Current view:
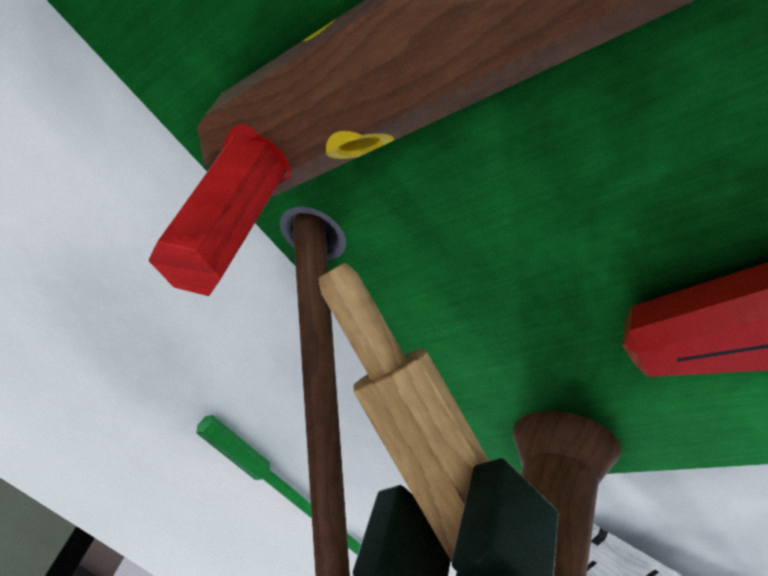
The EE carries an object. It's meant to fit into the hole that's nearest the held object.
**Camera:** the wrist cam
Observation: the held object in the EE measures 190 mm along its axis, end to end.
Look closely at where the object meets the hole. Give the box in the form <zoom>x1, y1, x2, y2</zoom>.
<zoom>20, 40, 420, 440</zoom>
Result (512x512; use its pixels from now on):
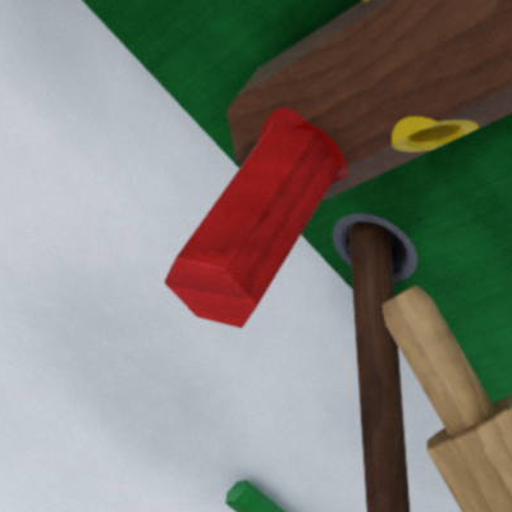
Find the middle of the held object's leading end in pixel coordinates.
(398, 294)
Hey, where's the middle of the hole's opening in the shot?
(435, 135)
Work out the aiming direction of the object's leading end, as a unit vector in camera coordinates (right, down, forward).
[-0.49, -0.87, -0.06]
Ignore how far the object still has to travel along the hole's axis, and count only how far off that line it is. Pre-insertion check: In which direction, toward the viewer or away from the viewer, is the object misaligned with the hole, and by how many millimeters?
Toward the viewer, 4.9 mm
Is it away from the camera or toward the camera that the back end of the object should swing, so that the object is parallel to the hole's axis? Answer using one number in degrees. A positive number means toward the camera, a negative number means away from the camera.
8.1
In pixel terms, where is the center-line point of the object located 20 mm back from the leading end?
(464, 409)
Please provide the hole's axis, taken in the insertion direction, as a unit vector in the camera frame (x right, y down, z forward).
[-0.21, -0.97, 0.09]
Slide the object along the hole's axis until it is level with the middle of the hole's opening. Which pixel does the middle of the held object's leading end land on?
(366, 140)
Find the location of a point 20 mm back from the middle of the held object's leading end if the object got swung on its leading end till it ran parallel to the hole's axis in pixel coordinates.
(426, 425)
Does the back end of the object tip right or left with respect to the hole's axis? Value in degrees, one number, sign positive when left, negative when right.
-17.6
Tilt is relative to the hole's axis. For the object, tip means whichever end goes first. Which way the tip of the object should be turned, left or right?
It should be turned to the right.
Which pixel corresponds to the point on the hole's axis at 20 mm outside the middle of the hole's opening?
(461, 258)
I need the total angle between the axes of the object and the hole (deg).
19.4
